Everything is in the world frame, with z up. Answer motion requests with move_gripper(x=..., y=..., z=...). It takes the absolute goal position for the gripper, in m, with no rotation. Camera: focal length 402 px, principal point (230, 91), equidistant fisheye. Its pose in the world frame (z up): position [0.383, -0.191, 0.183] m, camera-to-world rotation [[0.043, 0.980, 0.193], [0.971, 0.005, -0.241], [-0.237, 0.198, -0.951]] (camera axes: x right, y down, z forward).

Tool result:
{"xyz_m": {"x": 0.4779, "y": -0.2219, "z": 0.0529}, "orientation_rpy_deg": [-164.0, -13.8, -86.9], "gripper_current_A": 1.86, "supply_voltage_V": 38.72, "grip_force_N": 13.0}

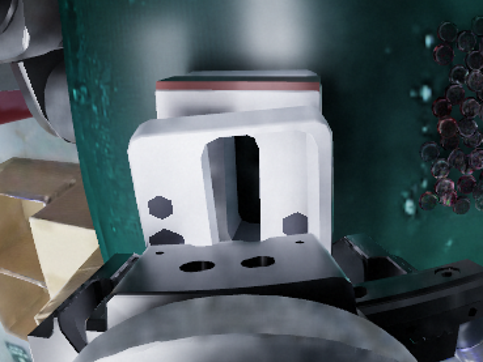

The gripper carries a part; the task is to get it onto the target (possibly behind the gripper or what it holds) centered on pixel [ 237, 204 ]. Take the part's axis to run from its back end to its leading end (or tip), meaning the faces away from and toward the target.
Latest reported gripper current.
1.86 A
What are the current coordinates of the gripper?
{"x": 0.4779, "y": -0.2219, "z": 0.0529}
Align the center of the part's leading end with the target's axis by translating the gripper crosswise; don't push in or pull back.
move_gripper(x=0.4706, y=-0.2254, z=0.0529)
